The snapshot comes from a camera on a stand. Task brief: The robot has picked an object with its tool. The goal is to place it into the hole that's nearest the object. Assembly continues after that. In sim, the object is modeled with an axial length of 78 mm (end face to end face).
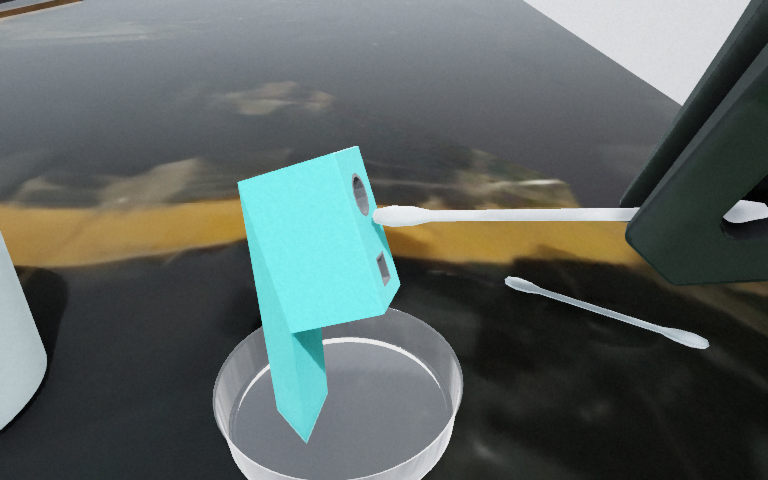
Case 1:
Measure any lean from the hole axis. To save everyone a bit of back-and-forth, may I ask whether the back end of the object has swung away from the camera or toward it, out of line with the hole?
Toward
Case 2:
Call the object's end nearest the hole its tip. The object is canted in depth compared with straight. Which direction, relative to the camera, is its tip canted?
Away from the camera
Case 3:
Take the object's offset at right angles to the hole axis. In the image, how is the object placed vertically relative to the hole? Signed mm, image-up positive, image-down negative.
-5.7 mm
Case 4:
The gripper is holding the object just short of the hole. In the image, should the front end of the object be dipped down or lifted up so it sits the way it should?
down
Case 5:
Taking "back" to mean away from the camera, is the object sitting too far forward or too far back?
too far back
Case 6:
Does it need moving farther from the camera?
No.
